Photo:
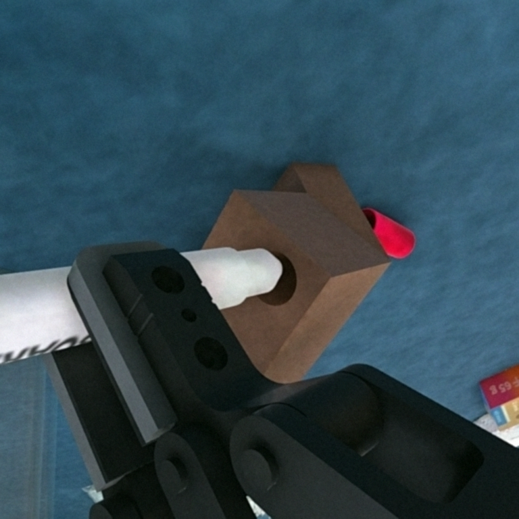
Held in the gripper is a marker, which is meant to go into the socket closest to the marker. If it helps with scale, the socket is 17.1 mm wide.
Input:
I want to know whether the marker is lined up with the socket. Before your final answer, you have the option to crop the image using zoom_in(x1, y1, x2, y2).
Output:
zoom_in(170, 190, 340, 360)
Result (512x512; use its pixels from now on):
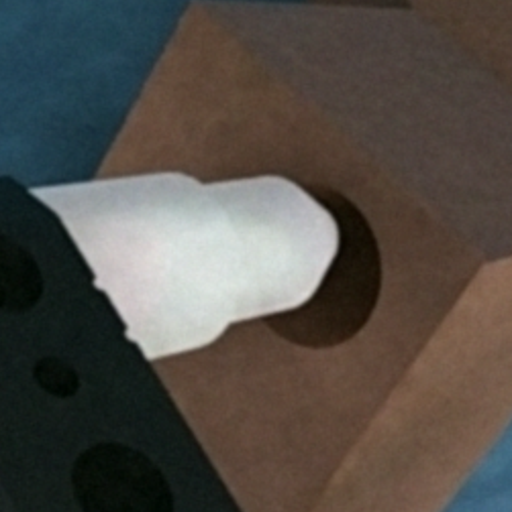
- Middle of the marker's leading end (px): (314, 235)
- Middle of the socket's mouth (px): (309, 265)
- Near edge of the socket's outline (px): (380, 252)
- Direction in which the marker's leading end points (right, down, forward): [0.67, -0.11, 0.73]
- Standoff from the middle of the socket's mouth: 0.21 cm
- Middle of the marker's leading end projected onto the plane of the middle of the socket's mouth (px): (326, 233)
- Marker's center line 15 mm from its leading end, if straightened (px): (224, 252)
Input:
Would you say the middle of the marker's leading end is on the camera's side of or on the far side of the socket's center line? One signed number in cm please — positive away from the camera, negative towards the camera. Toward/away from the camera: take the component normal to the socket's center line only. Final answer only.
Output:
-0.28
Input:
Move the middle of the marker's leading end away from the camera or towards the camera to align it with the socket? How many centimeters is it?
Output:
0.28 cm away
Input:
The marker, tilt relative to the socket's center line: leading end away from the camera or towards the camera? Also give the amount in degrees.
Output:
8° towards
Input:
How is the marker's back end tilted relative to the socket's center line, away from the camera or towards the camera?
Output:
Away
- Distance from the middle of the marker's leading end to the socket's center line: 0.40 cm
